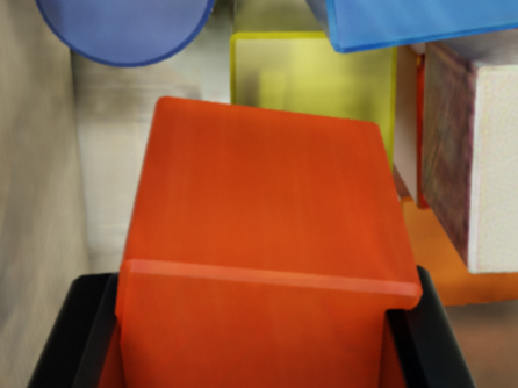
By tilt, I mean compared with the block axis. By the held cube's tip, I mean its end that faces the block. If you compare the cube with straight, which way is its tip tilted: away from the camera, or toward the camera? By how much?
Toward the camera, 18 degrees

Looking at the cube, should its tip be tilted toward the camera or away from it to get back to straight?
away

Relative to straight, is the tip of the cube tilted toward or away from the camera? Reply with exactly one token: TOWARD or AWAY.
TOWARD

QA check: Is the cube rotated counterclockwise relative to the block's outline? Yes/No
No

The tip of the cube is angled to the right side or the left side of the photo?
It is angled to the right side.

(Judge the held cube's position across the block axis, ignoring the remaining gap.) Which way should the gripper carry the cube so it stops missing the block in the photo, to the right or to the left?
It should carry it to the right.

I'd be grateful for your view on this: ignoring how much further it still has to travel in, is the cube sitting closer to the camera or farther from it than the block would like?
farther

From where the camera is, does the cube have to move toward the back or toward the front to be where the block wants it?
front

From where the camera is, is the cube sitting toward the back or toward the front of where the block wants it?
back
